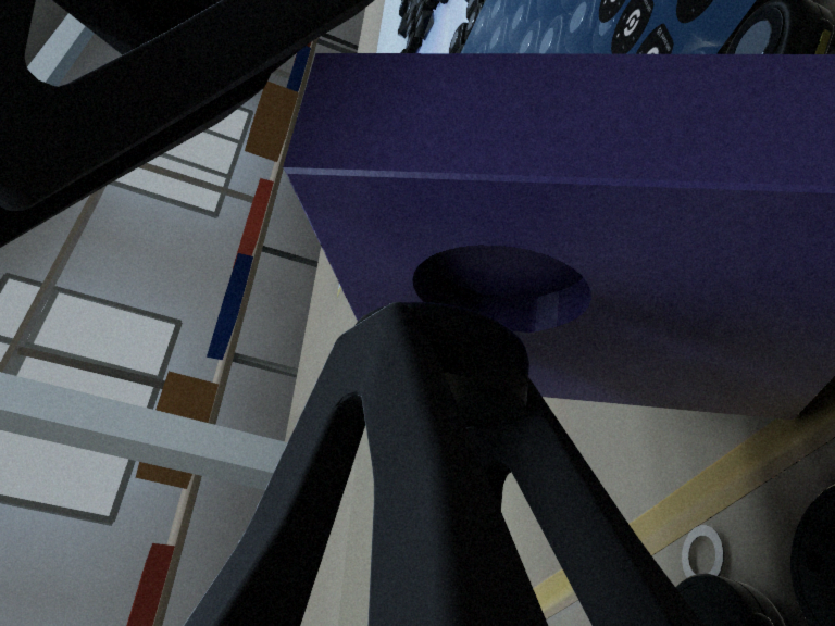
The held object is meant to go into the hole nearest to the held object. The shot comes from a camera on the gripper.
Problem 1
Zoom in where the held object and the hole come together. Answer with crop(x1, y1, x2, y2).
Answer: crop(220, 0, 740, 520)
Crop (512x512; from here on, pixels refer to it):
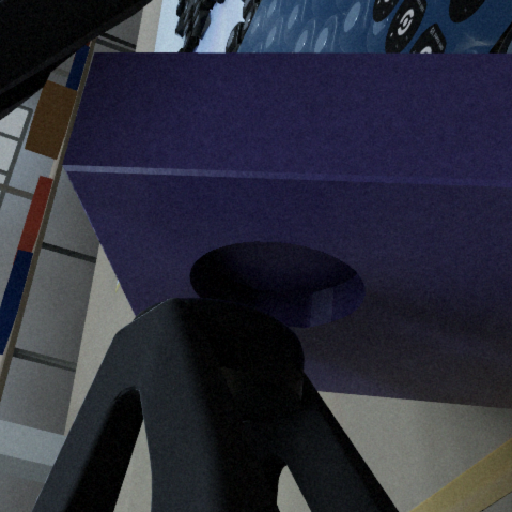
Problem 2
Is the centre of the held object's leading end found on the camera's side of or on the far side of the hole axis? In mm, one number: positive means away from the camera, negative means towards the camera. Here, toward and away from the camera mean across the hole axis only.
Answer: -3.2
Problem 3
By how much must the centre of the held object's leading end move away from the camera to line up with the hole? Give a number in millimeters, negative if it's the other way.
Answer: 3.2
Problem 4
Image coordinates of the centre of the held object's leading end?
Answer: (218, 325)
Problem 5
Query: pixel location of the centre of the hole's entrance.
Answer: (275, 289)
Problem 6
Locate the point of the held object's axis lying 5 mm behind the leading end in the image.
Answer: (214, 352)
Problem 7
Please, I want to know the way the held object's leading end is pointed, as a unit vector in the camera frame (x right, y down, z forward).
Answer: [0.16, -0.89, 0.42]
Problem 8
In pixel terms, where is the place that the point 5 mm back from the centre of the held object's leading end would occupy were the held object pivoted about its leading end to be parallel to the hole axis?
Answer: (214, 352)
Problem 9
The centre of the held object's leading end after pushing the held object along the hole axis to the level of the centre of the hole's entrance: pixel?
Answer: (226, 274)
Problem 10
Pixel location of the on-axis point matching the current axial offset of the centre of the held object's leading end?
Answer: (270, 340)
